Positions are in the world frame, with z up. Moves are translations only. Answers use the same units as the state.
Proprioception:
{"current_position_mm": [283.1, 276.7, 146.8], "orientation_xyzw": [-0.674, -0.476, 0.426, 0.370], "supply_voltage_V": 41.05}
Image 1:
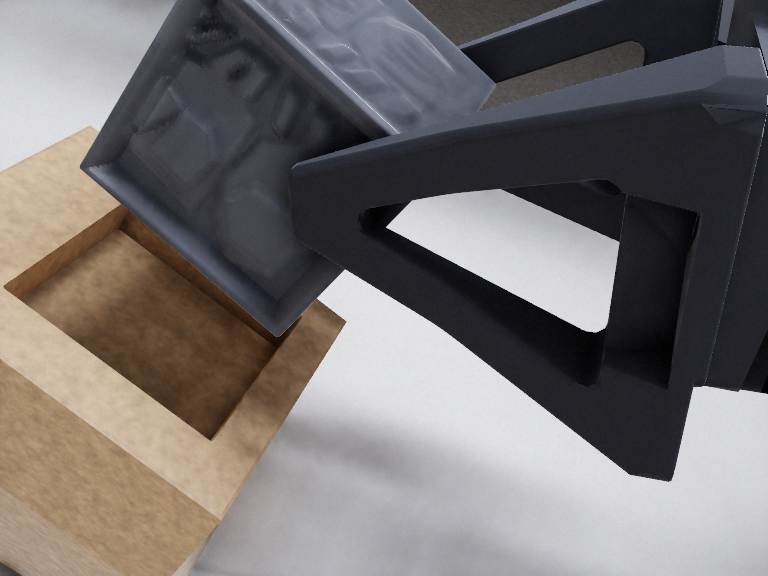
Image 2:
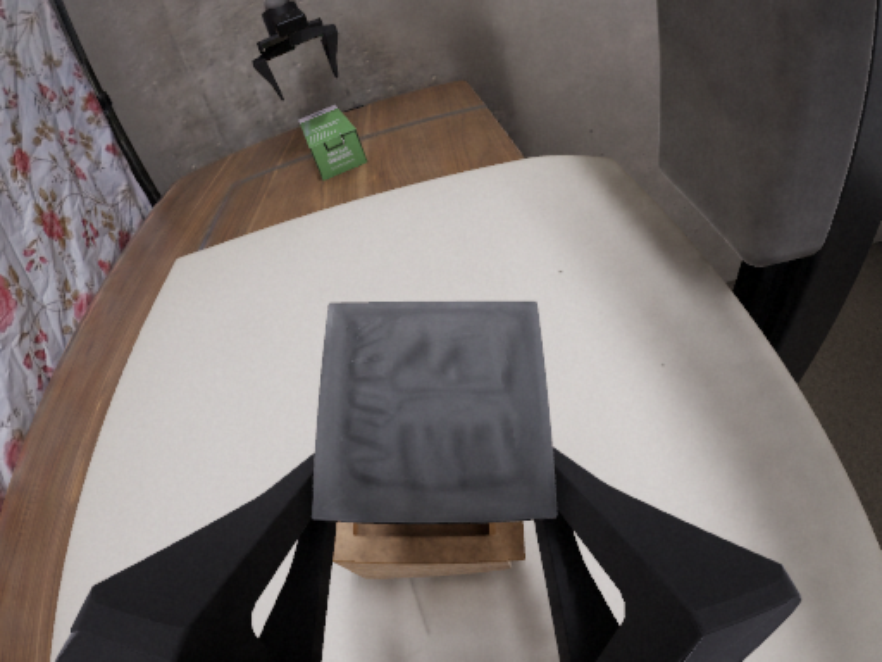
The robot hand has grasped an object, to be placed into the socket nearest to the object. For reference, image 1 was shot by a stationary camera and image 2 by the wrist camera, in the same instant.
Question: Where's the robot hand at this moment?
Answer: [283.1, 276.7, 146.8]
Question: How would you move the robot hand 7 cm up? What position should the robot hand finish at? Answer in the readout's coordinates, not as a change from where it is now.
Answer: [283.1, 276.7, 216.8]
